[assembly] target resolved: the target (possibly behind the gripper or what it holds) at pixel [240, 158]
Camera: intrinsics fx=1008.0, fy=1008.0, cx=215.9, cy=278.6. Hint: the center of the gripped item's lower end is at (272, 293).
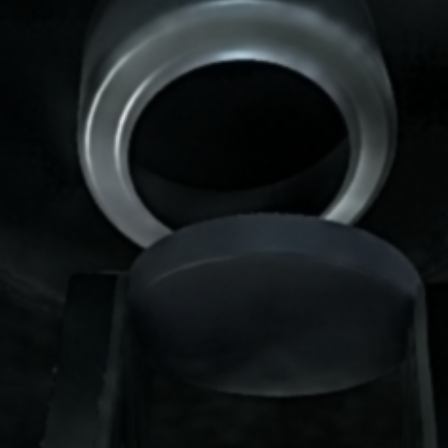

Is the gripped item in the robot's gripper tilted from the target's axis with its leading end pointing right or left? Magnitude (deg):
right, 7 degrees
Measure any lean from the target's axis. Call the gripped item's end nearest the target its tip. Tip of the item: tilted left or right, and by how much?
Right by 7°
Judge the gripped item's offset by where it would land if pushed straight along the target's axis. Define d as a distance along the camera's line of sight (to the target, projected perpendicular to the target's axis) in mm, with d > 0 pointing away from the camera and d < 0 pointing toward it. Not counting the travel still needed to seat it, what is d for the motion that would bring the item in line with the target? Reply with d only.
-2
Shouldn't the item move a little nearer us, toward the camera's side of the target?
Yes
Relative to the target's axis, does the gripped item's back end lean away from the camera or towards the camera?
away
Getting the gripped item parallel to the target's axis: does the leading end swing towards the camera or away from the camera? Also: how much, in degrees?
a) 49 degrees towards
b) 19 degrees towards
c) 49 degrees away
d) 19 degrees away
d
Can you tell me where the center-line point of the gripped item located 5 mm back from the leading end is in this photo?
(271, 330)
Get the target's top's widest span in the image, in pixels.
236 px
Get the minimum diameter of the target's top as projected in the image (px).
200 px
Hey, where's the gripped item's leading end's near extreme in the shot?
(256, 208)
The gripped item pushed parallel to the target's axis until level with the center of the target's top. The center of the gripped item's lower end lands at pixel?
(256, 167)
